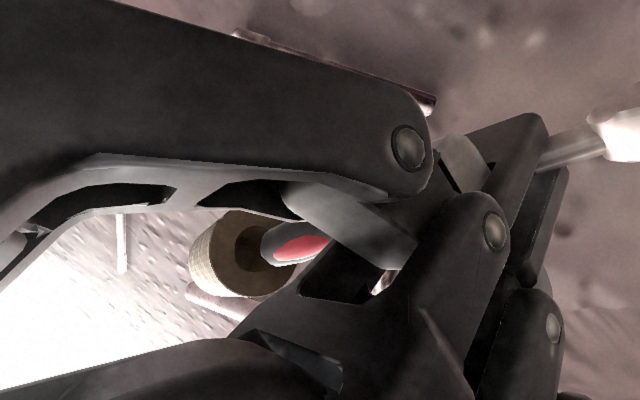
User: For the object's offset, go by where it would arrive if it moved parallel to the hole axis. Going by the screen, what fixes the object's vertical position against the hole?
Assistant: Bring it higher
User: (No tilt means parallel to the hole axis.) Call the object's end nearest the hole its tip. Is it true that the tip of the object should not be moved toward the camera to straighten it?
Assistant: Yes
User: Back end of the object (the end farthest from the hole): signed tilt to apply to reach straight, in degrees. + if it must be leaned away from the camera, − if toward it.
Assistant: -13°
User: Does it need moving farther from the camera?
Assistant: No.
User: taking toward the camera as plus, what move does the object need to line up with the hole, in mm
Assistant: +3 mm
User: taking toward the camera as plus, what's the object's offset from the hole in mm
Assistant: -3 mm
